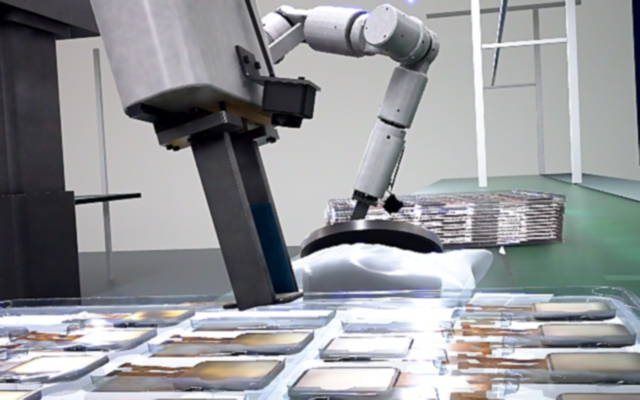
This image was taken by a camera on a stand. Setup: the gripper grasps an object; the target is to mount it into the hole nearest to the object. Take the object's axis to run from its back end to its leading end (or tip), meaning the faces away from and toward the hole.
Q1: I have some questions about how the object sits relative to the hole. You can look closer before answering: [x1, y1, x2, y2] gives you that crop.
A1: [110, 100, 410, 400]
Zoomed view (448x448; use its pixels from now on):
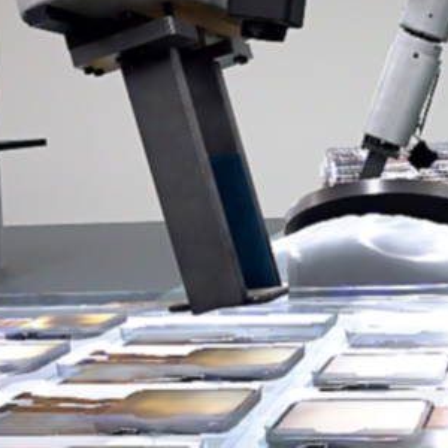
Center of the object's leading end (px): x=230, y=302
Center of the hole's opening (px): x=229, y=318
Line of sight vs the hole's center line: 79 deg
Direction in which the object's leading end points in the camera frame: [0.12, 0.99, -0.03]
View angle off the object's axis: 85 deg
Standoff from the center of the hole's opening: 5.0 mm
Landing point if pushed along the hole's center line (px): x=231, y=316
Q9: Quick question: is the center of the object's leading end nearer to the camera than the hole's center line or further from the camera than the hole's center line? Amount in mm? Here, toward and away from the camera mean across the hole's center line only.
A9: Unclear from this view: probably between 1.0 mm further and 13.0 mm further. A closer look or another angle would help.
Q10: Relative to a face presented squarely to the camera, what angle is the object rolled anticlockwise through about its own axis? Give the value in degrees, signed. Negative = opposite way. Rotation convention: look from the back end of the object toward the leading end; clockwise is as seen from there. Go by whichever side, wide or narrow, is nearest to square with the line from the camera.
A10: -19
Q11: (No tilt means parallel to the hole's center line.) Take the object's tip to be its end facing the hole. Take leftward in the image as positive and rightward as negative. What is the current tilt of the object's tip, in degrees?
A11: -4°
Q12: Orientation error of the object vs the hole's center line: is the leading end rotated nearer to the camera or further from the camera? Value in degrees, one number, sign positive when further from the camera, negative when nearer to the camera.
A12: -5
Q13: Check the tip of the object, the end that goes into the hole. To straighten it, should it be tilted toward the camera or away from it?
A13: Away from it
